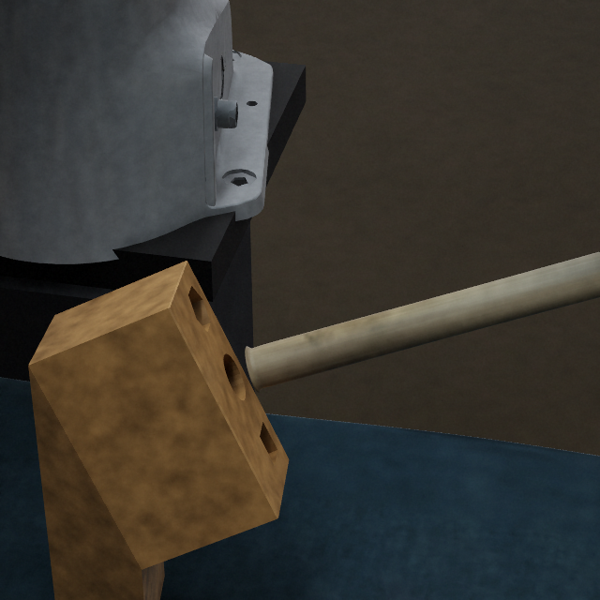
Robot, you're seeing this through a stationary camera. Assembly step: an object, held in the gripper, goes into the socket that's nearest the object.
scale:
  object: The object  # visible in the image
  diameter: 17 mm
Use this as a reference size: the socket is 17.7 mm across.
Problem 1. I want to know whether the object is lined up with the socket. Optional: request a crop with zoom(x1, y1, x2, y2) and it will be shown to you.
zoom(150, 260, 400, 510)
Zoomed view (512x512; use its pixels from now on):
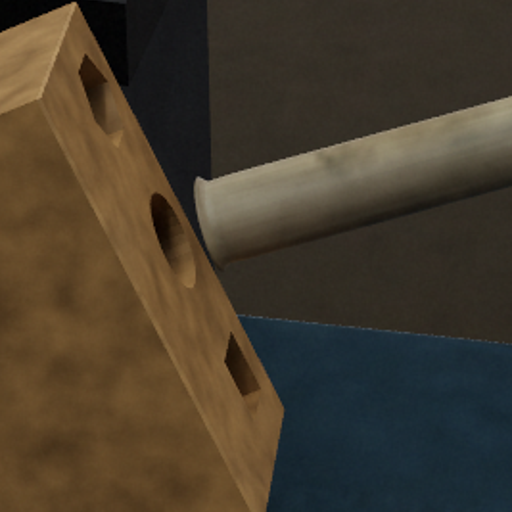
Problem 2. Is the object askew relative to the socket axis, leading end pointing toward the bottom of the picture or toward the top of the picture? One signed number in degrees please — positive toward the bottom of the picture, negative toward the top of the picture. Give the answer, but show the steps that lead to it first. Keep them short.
Leading end at (210, 224)
30 mm back along its center line: (375, 180)
If it were straight, that would be at (367, 162)
The difference has a component of 19.2 px toward the bottom of the picture
At about 5.83 px/mm, that's 19.2 / 5.83 = 3.3 mm
Its rear end leans asin(3.3 / 30) = 6° that way, so its leading end points toward the top of the picture
So: -6
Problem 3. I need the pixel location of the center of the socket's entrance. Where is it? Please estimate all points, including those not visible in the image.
(173, 240)
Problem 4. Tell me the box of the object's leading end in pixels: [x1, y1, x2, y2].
[194, 177, 227, 272]
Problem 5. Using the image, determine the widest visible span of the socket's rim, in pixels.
102 px
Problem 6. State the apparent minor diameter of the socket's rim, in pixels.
27 px
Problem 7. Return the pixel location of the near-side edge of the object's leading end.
(200, 228)
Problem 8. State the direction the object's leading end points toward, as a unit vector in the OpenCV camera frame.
[-0.95, 0.26, 0.18]
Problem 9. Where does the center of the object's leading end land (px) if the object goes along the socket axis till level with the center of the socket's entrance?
(173, 239)
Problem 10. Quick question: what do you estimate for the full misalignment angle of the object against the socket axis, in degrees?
7°
